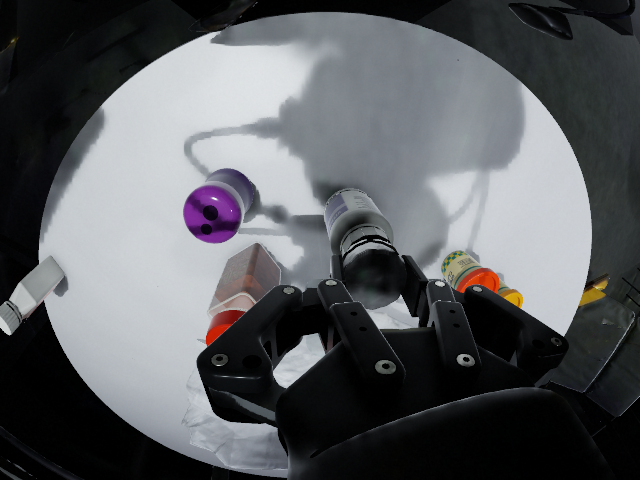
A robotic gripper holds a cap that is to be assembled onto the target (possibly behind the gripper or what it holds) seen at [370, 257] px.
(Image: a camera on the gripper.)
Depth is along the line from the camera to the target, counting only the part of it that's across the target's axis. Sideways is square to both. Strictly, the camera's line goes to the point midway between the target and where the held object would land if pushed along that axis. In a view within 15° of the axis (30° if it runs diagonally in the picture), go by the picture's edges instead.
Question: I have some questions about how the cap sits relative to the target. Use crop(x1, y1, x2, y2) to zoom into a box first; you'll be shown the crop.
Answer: crop(280, 220, 400, 340)
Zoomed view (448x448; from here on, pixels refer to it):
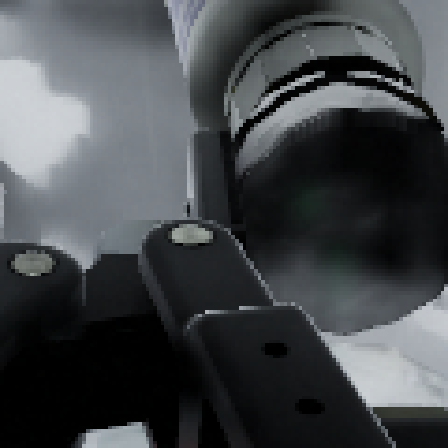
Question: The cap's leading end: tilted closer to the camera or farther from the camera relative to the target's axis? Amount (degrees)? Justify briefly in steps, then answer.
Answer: If it were straight, the cap would be seen about 36° from end-on
It's seen about 25° from end-on
Its back end leans 36 - 25 = 11° closer to the camera, so its leading end points farther from the camera
=> Farther, 11°
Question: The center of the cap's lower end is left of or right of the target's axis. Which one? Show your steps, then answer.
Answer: Leading end at (338, 187), target at (336, 141)
Gap along the axis ≈ 13.1 mm
Pushed straight on, it lands at (321, 146)
Its miss has a component of 15.6 px left
Scale that way ≈ 5.75 px/mm
Offset = 15.6 / 5.75 = 2.7 mm
=> Left
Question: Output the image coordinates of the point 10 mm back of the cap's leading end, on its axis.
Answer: (349, 212)
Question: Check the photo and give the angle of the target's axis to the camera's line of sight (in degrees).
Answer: 34°
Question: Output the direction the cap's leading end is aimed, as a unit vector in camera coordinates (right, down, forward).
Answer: [0.00, -0.29, 0.96]
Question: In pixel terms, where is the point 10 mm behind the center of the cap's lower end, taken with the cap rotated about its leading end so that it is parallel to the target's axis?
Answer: (353, 222)
